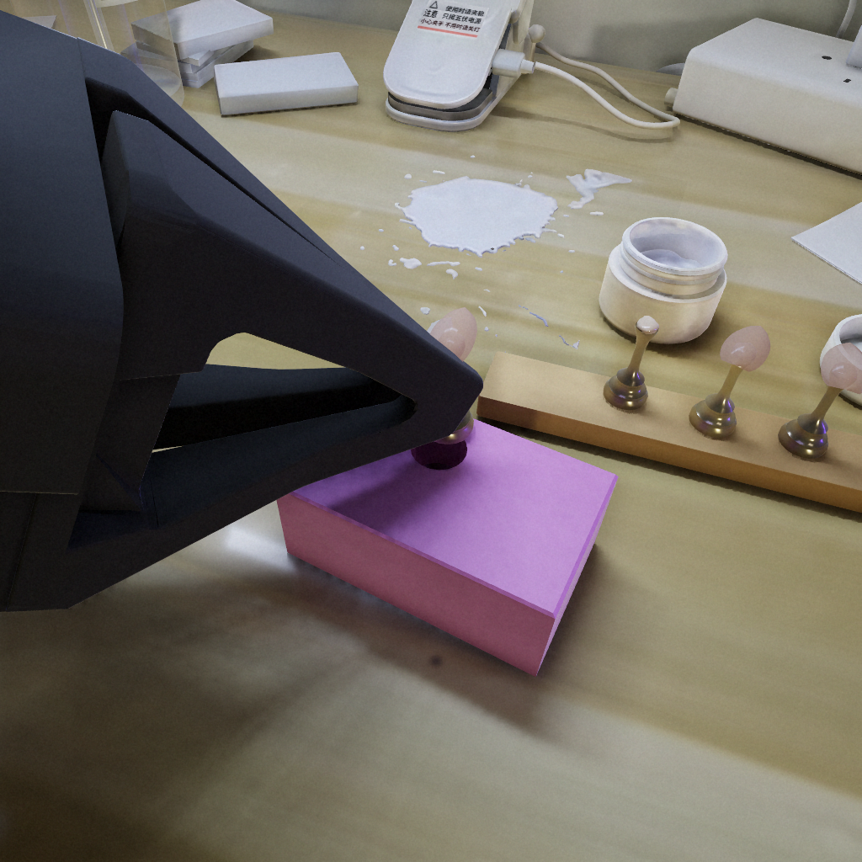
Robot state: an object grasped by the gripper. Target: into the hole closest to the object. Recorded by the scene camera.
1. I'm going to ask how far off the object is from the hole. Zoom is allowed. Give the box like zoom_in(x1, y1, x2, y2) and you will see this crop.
zoom_in(340, 300, 560, 520)
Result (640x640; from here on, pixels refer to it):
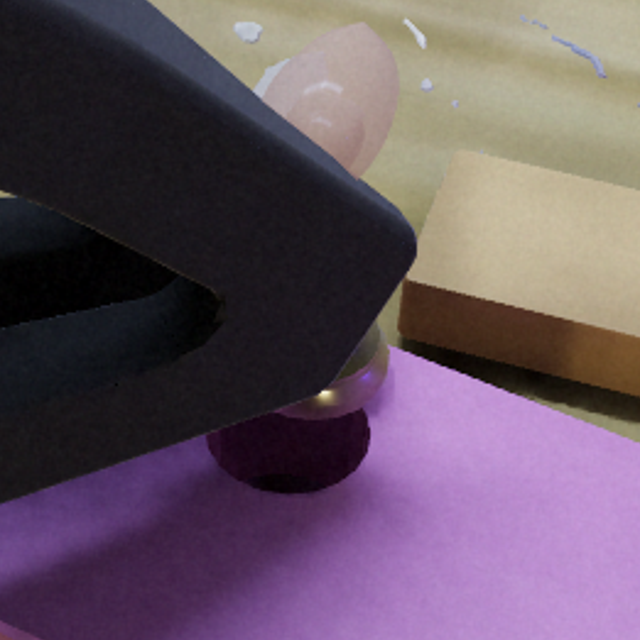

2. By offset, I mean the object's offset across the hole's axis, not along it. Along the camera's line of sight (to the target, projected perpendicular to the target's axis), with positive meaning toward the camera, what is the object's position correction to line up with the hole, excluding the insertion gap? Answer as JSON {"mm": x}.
{"mm": 6}

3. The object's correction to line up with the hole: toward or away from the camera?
Toward

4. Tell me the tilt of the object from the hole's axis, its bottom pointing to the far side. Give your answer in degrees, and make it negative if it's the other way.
1

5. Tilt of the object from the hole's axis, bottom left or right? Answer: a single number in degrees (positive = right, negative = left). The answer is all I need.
1

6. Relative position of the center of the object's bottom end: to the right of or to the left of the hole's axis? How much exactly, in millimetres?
1 mm right

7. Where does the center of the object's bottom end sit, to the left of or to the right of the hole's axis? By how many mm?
1 mm right

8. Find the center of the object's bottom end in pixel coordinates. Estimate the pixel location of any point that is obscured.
[311, 366]

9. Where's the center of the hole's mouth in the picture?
[287, 430]

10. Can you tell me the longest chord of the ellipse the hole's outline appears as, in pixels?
166

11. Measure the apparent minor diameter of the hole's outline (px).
122

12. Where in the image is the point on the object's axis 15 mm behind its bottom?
[319, 215]

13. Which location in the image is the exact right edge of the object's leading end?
[388, 371]

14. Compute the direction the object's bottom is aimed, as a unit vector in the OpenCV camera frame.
[-0.02, 0.68, 0.73]

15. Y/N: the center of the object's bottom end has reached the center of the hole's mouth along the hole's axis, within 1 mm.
Yes

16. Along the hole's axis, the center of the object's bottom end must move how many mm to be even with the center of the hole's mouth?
0 mm

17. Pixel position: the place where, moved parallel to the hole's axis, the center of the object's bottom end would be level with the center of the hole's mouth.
[311, 369]
